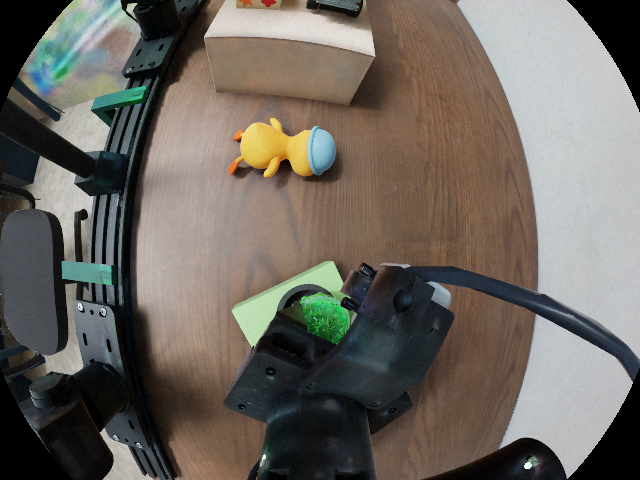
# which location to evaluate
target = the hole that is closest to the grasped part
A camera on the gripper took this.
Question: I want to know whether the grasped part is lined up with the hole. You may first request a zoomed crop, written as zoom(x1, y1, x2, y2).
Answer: zoom(270, 260, 390, 380)
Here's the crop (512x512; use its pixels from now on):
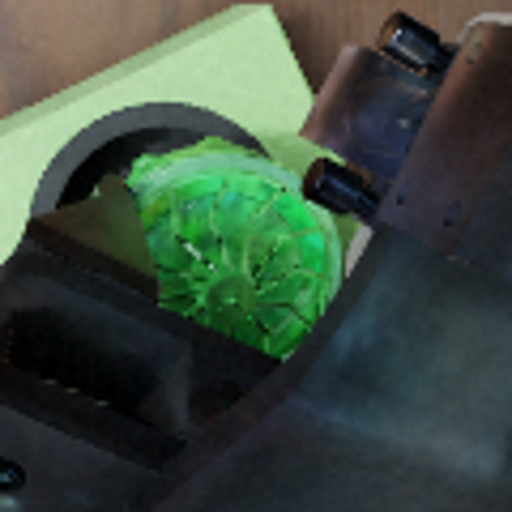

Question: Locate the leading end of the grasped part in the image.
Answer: (204, 243)

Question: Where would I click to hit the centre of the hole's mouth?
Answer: (162, 235)

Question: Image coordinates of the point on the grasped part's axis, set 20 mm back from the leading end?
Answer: (218, 274)

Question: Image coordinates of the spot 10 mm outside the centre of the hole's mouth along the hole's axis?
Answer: (170, 245)

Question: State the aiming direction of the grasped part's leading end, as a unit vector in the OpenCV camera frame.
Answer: [-0.16, 0.00, 0.99]

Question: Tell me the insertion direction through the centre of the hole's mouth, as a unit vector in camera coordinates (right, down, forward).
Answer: [-0.21, 0.08, 0.97]

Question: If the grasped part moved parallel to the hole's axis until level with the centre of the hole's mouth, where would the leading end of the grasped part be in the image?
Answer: (190, 227)

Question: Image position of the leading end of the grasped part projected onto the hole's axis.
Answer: (174, 252)

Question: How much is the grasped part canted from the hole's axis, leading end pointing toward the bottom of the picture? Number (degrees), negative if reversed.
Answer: -5

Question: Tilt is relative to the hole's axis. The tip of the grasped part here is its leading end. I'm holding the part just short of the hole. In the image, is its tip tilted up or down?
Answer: Up
